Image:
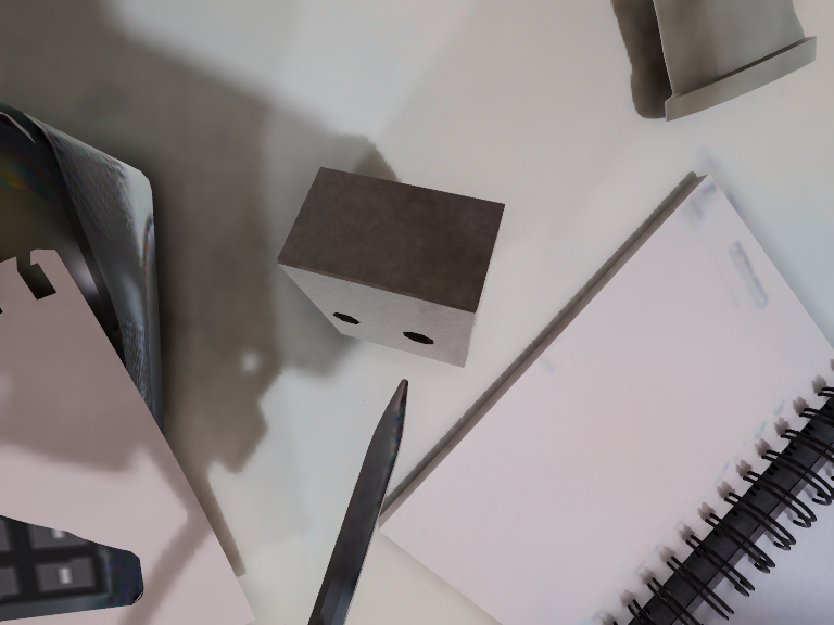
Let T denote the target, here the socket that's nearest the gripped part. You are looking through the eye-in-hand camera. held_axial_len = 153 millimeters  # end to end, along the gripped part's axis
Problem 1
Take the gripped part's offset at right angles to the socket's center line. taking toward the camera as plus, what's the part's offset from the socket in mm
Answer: +4 mm
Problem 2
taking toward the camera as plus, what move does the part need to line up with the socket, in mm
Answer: -4 mm
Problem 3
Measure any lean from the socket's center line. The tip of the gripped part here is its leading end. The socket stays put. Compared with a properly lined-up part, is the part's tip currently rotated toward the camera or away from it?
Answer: The tip is rotated 2° toward the camera.
